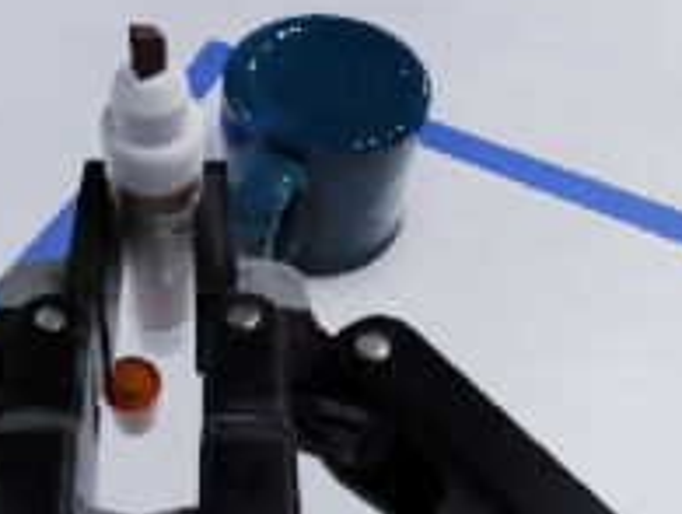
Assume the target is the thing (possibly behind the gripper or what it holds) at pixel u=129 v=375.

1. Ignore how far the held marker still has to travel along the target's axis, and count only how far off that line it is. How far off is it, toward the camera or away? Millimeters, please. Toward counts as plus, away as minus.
+7.2 mm

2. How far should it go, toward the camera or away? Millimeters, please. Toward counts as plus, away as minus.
-7.2 mm

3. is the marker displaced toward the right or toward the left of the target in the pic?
toward the right

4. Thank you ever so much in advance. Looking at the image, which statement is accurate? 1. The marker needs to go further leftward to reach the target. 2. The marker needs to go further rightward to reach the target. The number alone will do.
1

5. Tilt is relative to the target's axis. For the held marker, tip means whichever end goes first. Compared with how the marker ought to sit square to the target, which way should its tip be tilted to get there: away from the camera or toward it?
Toward it

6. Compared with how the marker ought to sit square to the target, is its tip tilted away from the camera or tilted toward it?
Away from the camera
